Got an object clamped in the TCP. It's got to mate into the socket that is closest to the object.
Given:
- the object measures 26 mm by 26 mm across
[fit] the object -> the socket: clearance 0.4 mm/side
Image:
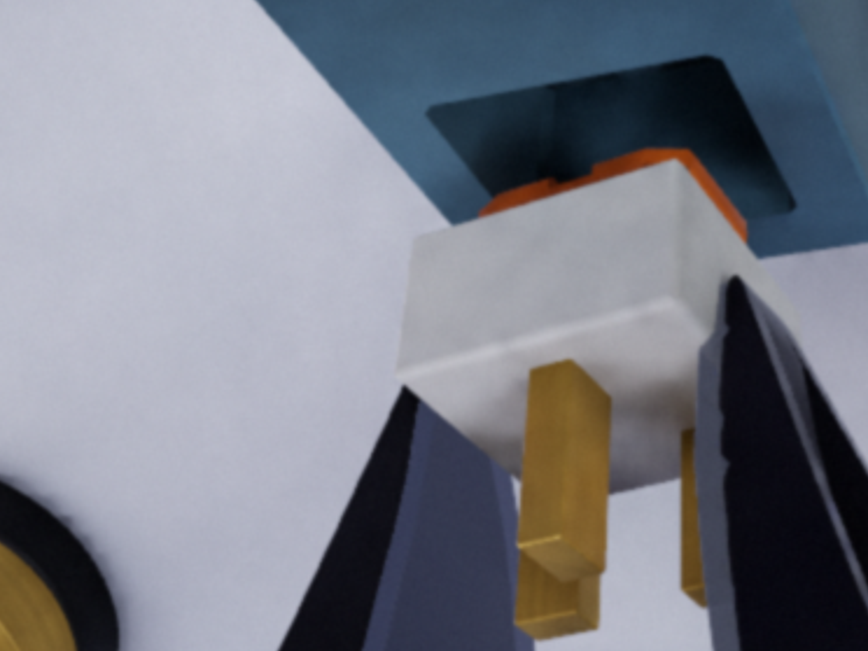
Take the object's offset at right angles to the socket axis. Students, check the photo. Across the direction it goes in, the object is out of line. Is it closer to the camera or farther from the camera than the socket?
Farther
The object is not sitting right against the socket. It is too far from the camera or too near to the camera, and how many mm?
Too far from the camera, by 3.4 mm.
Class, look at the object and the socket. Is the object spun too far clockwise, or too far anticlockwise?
anticlockwise
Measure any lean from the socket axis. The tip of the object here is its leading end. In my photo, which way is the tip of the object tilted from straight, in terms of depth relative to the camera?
Away from the camera
